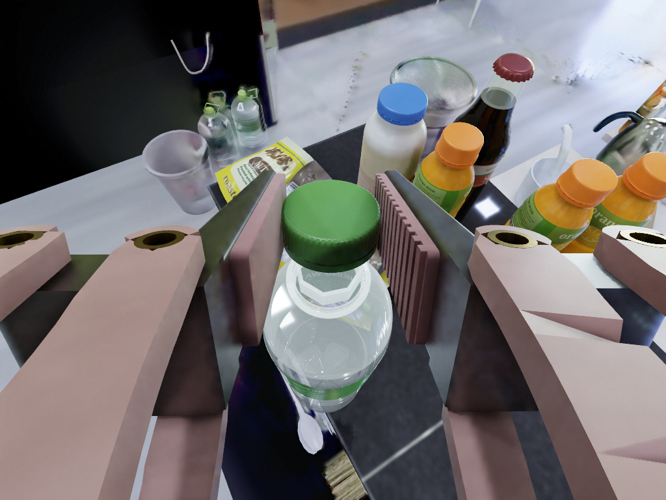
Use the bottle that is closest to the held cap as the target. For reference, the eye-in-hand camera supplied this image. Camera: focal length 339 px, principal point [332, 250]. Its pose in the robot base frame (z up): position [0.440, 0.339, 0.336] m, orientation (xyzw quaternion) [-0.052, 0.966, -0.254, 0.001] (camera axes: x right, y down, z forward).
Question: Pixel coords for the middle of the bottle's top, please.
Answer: [328, 264]

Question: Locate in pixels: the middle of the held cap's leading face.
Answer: [330, 236]

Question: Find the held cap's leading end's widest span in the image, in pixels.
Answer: 95

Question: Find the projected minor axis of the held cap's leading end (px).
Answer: 66

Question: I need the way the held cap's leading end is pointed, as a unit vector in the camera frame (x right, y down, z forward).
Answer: [-0.02, 0.70, 0.72]

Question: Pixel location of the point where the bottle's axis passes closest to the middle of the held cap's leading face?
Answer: [329, 241]

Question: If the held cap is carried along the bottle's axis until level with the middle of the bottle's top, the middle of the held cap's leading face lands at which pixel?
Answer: [329, 259]

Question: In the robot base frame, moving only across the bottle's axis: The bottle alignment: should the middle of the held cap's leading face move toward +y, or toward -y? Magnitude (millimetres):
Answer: 1.9 mm +y

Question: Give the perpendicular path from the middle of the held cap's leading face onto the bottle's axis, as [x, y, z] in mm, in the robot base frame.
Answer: [0.1, 1.9, 0.0]

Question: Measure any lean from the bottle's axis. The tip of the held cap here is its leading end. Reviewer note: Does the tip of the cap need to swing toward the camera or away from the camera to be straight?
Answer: The tip needs to swing 15° away from the camera.

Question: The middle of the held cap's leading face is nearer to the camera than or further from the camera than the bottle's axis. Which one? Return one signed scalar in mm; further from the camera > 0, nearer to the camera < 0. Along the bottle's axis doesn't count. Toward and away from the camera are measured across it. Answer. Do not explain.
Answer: +1.9

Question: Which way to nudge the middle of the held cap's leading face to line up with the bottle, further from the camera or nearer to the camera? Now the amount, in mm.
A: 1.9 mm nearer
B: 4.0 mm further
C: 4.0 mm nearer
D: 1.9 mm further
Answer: A

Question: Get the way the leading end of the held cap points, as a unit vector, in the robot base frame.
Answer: [-0.03, 0.25, -0.97]

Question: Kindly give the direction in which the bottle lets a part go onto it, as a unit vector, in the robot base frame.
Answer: [0.00, 0.00, -1.00]
